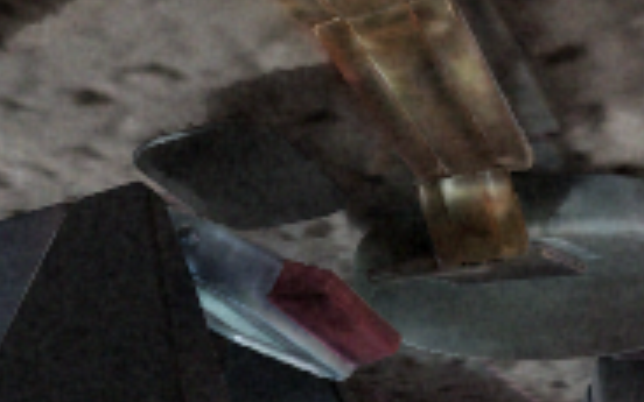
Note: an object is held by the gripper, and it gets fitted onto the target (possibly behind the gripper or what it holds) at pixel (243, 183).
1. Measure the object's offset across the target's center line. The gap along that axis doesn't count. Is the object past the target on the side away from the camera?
No

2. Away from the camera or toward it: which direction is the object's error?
Toward the camera.

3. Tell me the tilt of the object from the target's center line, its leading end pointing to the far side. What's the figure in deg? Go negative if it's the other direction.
-12

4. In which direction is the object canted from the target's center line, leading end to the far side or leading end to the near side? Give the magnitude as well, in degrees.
Near side, 12°
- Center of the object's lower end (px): (246, 261)
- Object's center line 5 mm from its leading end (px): (228, 297)
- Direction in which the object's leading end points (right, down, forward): [0.45, -0.87, 0.20]
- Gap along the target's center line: 15 mm
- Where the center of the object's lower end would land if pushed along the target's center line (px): (250, 157)
